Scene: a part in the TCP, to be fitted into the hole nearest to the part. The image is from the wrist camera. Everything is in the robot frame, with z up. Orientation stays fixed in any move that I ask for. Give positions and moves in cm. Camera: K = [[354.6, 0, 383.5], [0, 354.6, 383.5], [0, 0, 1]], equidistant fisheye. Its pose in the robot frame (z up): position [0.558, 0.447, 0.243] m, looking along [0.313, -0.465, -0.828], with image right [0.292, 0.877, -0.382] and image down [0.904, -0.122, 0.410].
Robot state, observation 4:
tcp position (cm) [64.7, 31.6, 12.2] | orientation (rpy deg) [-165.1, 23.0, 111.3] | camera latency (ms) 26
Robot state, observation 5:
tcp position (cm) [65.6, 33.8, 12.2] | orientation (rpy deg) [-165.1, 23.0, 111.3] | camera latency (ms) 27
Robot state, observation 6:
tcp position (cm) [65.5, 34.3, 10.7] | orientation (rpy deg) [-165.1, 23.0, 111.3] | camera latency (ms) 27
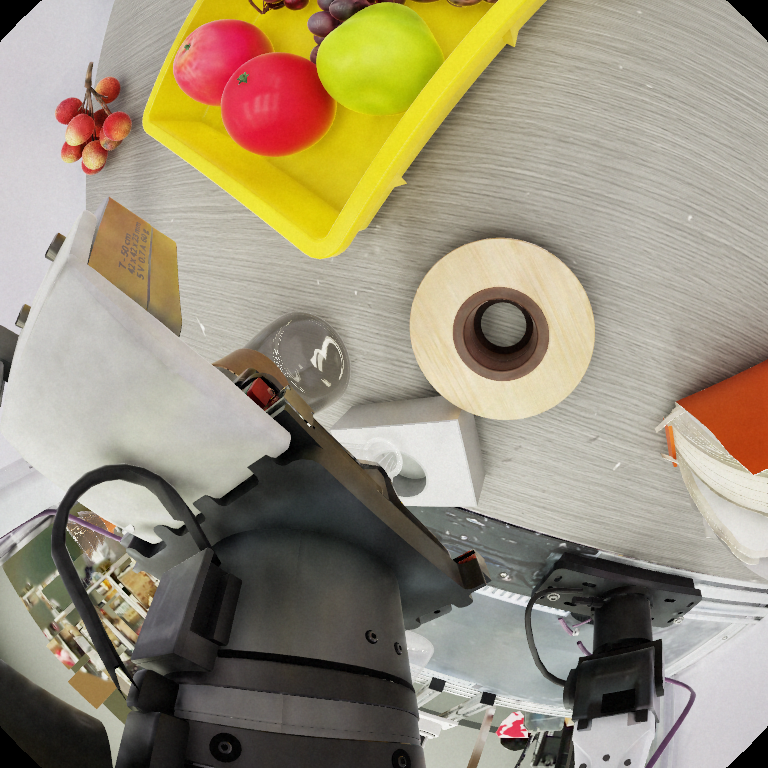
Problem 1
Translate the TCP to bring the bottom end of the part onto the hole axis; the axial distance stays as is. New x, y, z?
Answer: [67.9, 34.6, 10.7]
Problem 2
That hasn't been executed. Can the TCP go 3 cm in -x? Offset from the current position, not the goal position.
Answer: [-3.0, 0.0, 0.0]
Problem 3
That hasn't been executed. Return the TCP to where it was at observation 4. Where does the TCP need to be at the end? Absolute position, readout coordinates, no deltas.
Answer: [64.7, 31.6, 12.2]
